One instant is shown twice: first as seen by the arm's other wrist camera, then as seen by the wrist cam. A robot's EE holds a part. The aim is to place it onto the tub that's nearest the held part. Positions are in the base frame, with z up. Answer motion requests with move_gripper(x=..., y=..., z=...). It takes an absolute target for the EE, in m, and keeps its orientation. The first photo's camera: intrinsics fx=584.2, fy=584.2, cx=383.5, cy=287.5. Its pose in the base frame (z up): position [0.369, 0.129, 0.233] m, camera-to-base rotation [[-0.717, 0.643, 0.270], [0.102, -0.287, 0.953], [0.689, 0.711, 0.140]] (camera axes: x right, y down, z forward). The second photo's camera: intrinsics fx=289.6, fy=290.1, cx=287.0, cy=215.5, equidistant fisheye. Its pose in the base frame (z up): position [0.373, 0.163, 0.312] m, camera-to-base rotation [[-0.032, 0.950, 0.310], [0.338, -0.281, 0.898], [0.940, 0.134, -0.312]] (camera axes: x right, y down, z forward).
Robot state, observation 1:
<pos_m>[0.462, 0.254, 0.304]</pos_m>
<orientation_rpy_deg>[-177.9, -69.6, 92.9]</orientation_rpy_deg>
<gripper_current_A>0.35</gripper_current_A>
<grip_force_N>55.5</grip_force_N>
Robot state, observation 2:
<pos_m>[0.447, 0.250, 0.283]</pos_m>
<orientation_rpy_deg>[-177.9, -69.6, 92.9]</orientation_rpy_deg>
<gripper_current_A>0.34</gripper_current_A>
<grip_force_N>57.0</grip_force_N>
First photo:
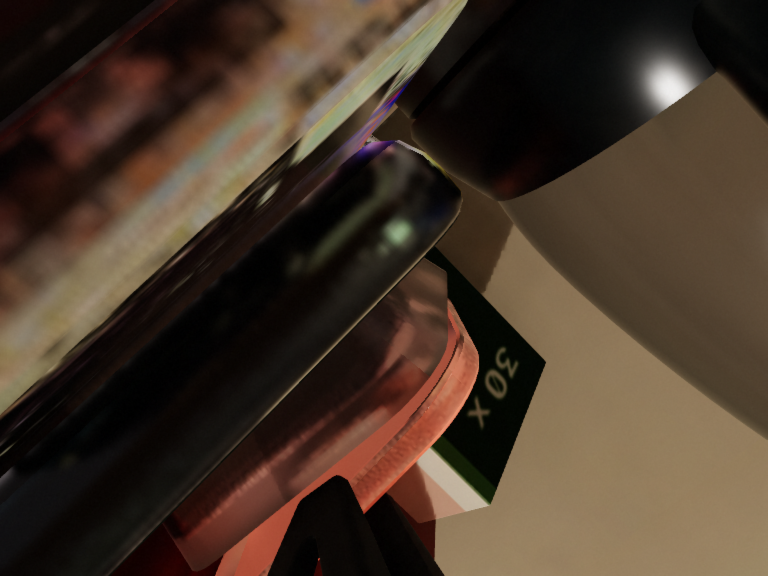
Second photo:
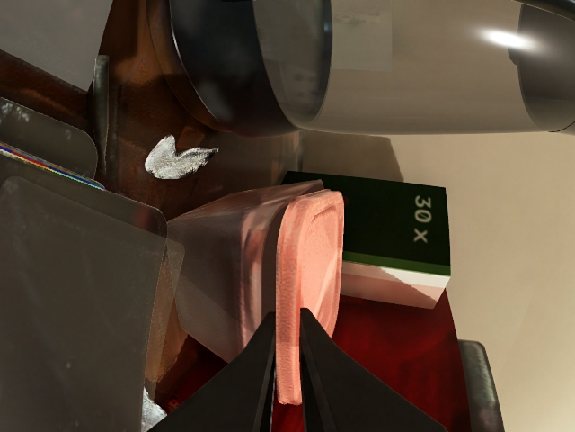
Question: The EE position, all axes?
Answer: [0.447, 0.250, 0.283]

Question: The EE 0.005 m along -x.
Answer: move_gripper(x=0.442, y=0.250, z=0.283)

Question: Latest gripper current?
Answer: 0.34 A
